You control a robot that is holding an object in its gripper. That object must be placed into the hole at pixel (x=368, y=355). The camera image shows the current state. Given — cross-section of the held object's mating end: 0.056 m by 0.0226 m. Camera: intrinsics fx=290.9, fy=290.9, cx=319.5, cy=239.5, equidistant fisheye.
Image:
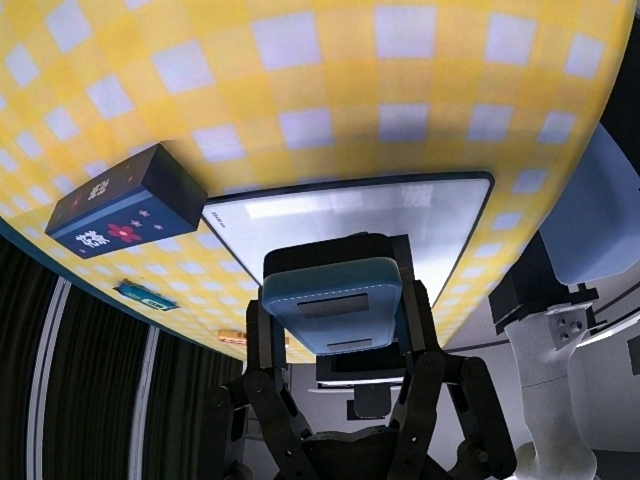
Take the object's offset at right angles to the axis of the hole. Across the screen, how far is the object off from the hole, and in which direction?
11.3 mm to the left
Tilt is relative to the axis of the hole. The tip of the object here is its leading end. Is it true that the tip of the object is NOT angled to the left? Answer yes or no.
no
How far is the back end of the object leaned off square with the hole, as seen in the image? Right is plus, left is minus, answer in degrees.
5°
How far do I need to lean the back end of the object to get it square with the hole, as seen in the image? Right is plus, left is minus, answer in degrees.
-5°
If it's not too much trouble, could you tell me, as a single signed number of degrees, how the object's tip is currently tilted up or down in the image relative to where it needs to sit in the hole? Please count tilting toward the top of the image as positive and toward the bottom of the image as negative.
-2°
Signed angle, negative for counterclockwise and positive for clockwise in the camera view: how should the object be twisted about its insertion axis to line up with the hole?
5°
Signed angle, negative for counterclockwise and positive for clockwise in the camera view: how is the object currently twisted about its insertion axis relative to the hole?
-5°
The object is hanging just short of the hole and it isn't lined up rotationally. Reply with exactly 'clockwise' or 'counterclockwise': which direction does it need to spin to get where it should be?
clockwise
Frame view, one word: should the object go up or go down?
down
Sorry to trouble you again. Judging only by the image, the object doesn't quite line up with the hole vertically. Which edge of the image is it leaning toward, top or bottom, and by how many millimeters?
Top, 13.2 mm
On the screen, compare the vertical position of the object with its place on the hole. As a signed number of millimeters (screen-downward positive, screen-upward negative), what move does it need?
+13.2 mm
